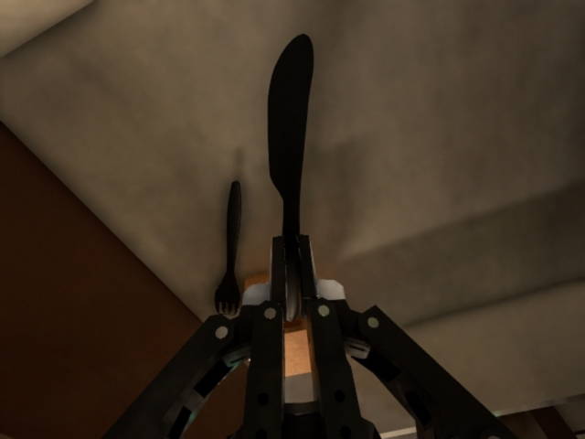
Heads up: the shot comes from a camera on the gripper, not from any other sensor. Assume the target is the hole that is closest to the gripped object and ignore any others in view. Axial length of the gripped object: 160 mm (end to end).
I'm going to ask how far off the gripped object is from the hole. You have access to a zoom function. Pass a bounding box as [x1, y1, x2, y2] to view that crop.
[230, 250, 330, 350]
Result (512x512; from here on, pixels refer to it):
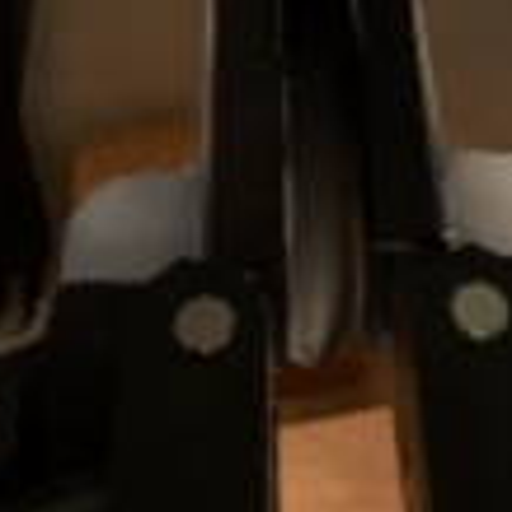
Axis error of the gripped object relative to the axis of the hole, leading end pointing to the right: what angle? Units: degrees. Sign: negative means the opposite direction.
-12
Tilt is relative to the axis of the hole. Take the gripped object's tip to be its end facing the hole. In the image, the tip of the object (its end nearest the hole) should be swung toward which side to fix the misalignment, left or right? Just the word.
right
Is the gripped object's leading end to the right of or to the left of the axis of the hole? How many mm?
right, 0.8 mm
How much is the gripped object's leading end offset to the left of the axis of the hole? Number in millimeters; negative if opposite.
-0.8
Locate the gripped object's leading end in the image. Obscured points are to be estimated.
(308, 358)
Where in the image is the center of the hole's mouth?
(310, 379)
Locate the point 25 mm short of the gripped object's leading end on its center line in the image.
(307, 230)
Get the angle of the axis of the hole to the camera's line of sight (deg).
37°
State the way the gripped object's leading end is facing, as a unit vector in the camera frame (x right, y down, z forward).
[0.00, 0.83, 0.56]
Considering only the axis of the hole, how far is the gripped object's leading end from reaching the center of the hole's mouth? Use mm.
3.6 mm
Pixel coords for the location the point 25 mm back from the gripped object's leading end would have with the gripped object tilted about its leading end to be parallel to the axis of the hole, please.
(263, 235)
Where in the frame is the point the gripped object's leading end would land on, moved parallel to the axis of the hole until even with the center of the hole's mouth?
(314, 374)
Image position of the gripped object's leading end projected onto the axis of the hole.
(304, 362)
